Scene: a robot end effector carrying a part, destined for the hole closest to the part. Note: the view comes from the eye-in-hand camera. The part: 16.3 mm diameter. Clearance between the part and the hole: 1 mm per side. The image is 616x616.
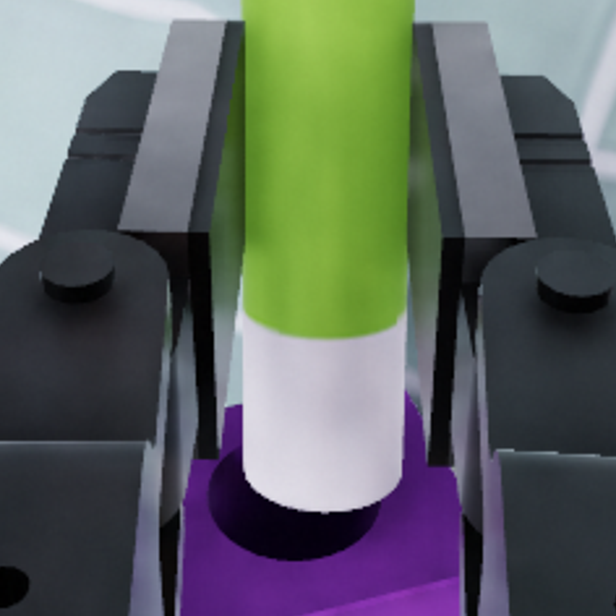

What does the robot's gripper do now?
Tilt the part's rear end 16 degrees toward the camera, pivoting on its leading end. Move the part 3 mm left. Then slide it straight in.
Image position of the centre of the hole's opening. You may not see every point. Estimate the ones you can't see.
(294, 493)
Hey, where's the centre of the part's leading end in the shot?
(322, 474)
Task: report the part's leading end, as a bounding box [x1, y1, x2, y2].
[244, 436, 401, 515]
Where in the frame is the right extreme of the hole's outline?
(381, 494)
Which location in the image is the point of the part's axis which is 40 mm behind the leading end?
(326, 100)
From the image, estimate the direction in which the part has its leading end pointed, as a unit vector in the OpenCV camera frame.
[0.01, 0.96, 0.28]
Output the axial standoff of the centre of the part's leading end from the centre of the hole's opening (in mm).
3 mm
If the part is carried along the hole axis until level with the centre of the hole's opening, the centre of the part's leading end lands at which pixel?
(322, 496)
